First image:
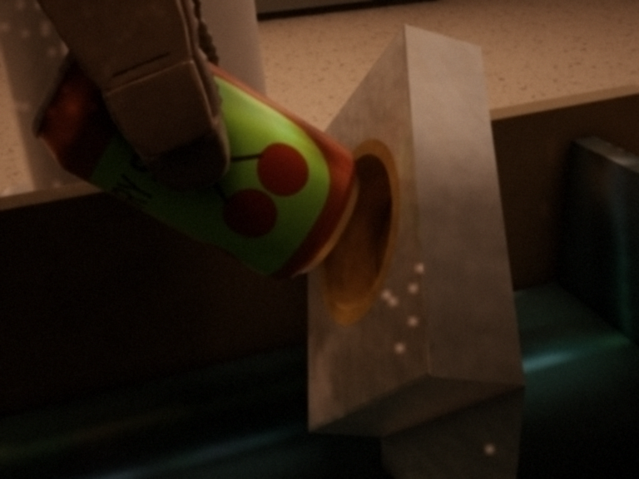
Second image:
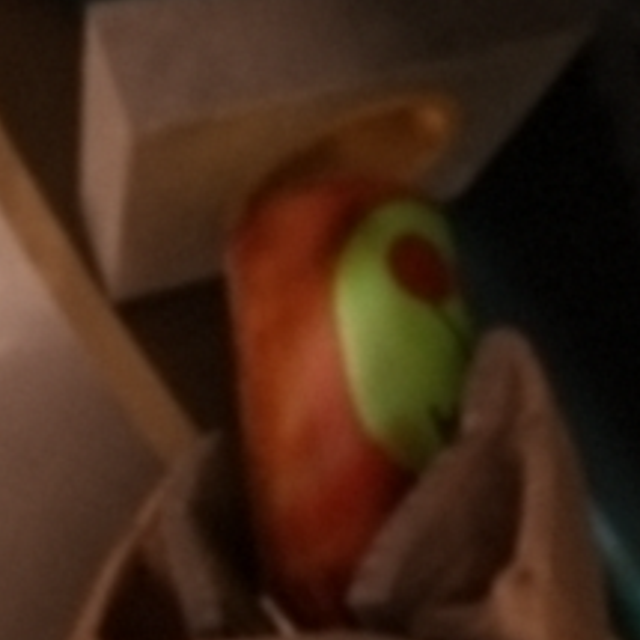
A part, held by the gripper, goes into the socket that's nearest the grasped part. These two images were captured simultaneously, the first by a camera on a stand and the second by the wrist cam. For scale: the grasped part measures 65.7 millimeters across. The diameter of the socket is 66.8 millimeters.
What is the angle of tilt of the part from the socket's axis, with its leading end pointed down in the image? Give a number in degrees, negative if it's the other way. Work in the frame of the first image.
19

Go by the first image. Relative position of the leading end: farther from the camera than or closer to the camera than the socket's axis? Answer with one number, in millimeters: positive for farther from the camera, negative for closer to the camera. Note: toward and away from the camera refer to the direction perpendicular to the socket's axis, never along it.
11.2

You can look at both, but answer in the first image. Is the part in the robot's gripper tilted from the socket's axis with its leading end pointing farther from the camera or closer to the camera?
Closer

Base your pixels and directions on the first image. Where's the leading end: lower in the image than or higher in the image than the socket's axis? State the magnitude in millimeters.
Higher, 1.2 mm

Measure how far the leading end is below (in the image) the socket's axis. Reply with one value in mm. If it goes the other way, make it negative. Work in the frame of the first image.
-1.2
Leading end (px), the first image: (327, 224)
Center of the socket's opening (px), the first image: (354, 231)
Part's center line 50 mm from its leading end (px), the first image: (227, 166)
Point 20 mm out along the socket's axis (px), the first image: (311, 224)
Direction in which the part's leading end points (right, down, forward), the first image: [0.83, 0.47, 0.29]
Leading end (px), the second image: (331, 217)
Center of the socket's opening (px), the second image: (346, 174)
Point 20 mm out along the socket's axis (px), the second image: (376, 230)
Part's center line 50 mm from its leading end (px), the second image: (360, 370)
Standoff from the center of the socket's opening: 8.5 mm
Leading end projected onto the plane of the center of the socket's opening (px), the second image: (320, 194)
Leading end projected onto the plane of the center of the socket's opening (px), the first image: (345, 227)
